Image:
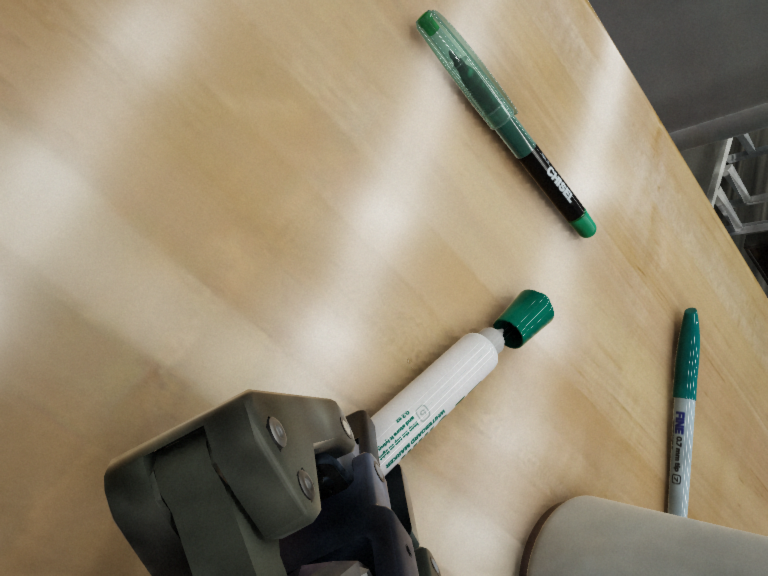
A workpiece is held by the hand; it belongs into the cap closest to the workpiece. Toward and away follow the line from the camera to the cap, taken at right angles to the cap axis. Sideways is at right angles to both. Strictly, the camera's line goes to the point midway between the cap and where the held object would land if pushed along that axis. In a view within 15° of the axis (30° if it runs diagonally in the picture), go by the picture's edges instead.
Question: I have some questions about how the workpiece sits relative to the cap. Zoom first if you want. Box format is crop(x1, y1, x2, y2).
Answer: crop(420, 270, 550, 400)
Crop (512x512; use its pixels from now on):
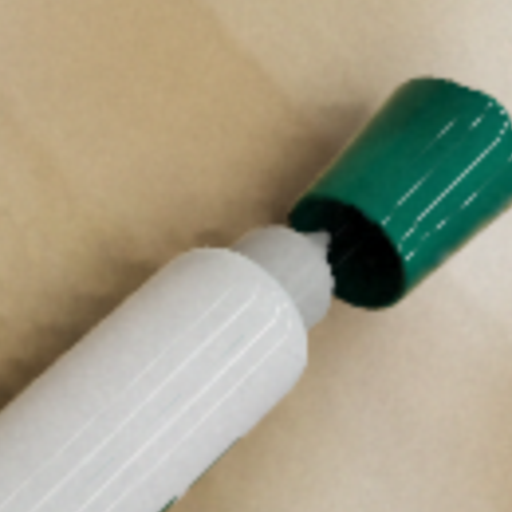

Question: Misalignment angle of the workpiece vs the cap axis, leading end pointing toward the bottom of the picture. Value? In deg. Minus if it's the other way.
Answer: 1
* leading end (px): [326, 234]
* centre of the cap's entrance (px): [345, 253]
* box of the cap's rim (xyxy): [291, 198, 402, 306]
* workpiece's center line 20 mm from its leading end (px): [214, 339]
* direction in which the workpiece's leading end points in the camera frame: [0.68, -0.49, 0.54]

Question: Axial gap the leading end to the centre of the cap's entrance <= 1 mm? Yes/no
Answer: yes
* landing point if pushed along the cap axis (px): [328, 233]
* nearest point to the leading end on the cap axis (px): [344, 254]
